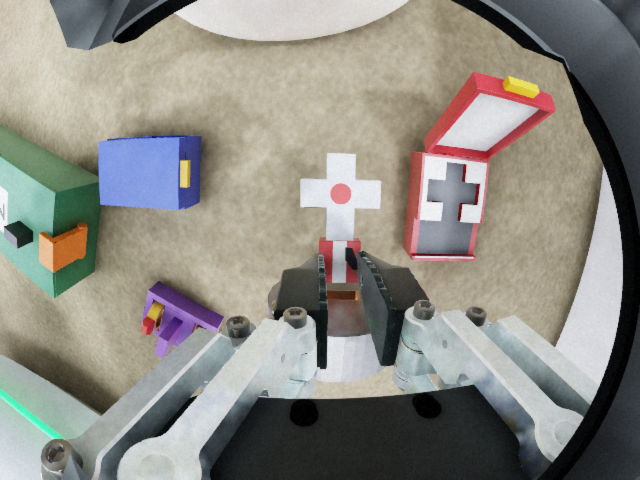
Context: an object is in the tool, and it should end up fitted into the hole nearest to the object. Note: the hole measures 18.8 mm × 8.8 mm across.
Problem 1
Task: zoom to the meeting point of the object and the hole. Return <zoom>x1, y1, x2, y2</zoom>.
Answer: <zoom>280, 90, 520, 330</zoom>
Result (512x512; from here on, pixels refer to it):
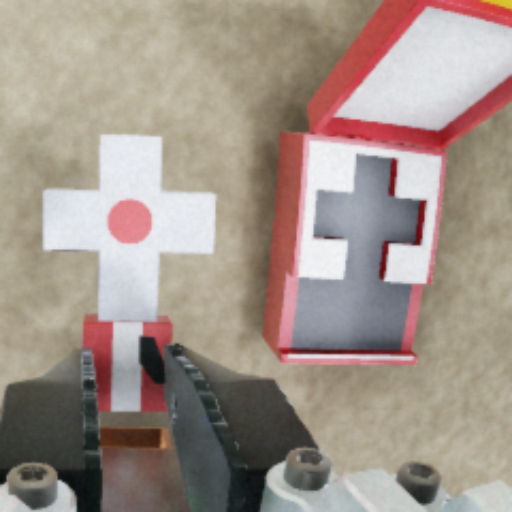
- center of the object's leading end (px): (124, 404)
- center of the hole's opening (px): (121, 437)
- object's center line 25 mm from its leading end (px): (127, 289)
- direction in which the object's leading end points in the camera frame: [-0.01, 0.97, 0.24]
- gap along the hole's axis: 8.1 mm
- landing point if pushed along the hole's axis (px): (122, 438)

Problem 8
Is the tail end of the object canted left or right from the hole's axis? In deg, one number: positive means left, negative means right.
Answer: 1

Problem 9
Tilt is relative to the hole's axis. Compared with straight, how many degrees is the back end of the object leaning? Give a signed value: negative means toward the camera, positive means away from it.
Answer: +4°

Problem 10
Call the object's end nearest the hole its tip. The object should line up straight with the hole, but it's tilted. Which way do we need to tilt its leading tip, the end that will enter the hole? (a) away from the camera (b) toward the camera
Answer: a

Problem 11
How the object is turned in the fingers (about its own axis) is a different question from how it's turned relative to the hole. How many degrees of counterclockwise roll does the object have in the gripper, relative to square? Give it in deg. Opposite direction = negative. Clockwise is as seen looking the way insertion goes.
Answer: -1
